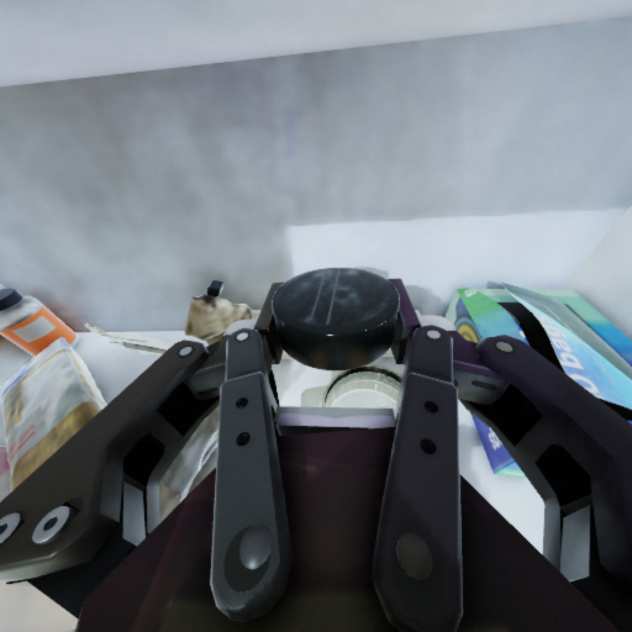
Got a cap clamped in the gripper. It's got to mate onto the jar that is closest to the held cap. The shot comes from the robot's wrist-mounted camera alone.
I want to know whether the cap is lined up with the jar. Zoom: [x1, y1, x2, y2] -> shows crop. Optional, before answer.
[200, 210, 520, 530]
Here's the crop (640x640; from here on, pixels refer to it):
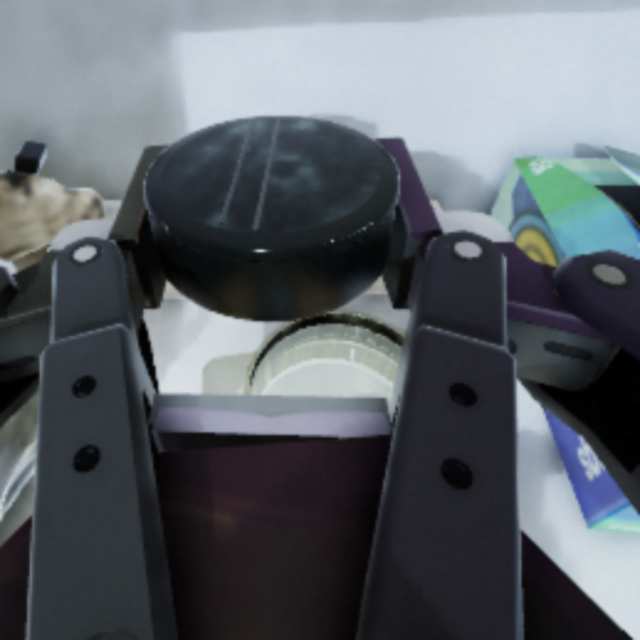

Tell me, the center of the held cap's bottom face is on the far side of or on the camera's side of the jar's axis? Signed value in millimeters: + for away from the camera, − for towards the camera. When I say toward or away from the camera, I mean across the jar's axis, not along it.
25.8

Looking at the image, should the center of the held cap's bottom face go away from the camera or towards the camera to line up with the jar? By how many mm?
towards, 25.8 mm

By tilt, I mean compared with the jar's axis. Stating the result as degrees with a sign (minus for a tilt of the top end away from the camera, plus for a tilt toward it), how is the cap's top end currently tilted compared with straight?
-7°

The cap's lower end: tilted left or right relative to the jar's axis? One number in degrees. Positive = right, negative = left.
2

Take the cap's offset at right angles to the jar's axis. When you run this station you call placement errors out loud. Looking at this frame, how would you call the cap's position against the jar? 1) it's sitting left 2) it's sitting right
1

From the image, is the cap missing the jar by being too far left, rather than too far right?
Yes
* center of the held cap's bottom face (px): [270, 235]
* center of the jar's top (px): [347, 397]
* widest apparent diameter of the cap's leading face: 231 px
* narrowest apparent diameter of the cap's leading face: 148 px
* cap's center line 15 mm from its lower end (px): [269, 183]
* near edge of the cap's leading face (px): [253, 323]
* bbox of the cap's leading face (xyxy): [158, 175, 389, 323]
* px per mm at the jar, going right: 4.5
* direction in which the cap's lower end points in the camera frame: [0.08, 0.81, 0.59]
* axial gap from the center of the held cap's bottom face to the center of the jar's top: 24.9 mm
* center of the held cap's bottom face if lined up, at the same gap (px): [359, 338]
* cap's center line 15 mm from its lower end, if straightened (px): [270, 187]
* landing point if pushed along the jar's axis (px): [272, 297]
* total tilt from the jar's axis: 7°
